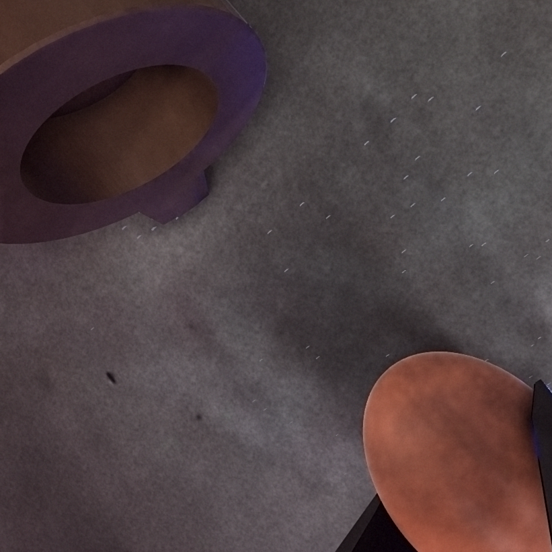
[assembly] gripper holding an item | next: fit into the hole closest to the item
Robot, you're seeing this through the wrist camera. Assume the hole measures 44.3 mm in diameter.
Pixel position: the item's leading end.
(382, 375)

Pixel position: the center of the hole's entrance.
(131, 138)

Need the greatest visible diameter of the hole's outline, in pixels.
216

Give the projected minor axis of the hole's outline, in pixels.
111

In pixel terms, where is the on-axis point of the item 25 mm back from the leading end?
(461, 449)

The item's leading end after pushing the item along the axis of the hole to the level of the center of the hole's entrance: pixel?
(175, 129)

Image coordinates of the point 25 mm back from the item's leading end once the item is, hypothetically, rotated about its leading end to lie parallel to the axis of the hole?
(452, 459)

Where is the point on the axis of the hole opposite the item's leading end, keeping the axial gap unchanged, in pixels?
(352, 405)

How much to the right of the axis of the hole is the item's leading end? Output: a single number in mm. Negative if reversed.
8.9

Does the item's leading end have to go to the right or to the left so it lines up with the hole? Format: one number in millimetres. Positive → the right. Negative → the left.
-8.9

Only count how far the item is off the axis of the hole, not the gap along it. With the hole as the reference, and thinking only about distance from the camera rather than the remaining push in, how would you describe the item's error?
Further from the camera than the target

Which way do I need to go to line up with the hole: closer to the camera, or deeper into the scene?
Closer to the camera.

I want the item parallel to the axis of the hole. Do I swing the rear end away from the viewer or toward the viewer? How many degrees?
0°

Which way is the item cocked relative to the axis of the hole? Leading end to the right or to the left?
left

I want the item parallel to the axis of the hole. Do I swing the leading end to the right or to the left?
right
